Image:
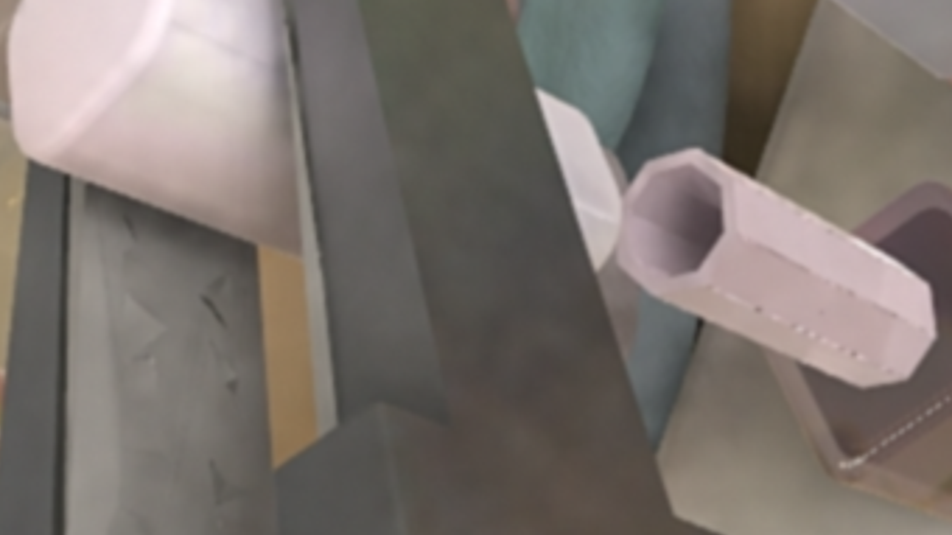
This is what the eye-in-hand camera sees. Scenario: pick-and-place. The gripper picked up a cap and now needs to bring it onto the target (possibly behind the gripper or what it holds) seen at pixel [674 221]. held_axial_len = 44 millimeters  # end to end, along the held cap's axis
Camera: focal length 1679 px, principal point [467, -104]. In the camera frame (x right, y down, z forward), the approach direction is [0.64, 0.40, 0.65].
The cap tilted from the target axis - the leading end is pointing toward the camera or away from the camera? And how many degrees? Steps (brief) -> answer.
If it were straight, the cap would be seen about 42° from end-on
It's seen about 46° from end-on
Its tail end leans 46 - 42 = 4° away from the camera, so its leading end points toward the camera
Answer: 4 degrees toward
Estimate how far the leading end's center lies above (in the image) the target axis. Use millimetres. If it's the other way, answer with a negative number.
-4.9
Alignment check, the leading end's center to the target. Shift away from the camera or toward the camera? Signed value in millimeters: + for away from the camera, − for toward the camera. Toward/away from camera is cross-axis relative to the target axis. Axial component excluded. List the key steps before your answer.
Leading end at [535, 219], target at [674, 221]
Gap along the axis ≈ 27.6 mm
Pushed straight on, it lands at [724, 304]
Its miss has a component of 79.3 px toward the camera
Scale that way ≈ 8.98 px/mm
Offset = 79.3 / 8.98 = 8.8 mm
Answer: 8.8
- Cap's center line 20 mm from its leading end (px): [349, 136]
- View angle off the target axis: 38 degrees
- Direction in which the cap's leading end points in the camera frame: [0.69, 0.41, 0.59]
